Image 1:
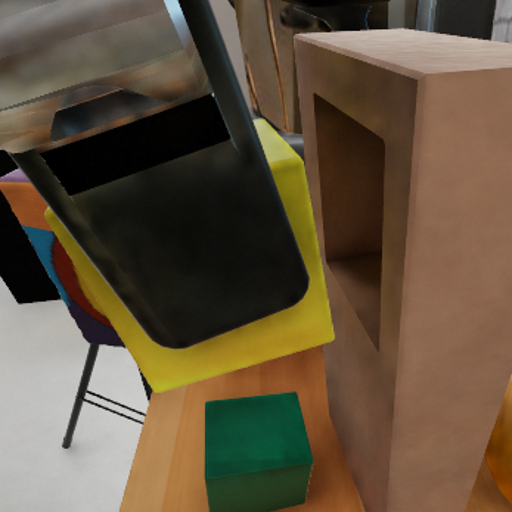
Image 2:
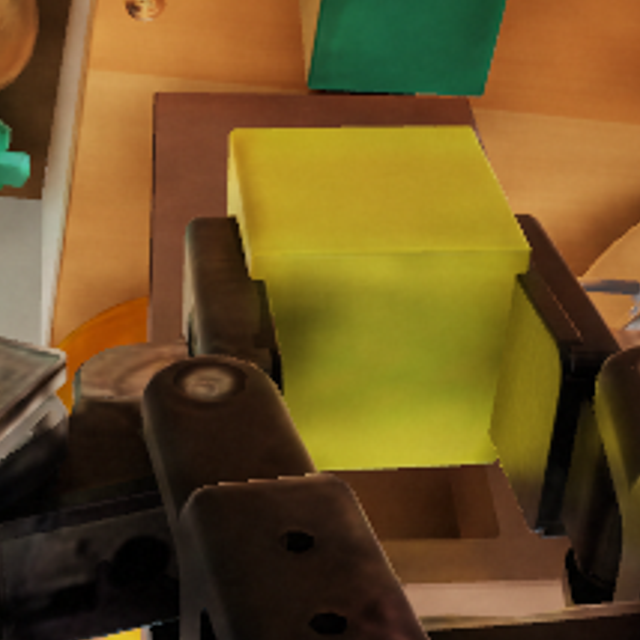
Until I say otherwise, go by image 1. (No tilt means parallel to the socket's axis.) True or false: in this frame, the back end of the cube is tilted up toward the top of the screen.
False
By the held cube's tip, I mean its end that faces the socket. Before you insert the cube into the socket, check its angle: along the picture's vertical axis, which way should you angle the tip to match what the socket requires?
Down
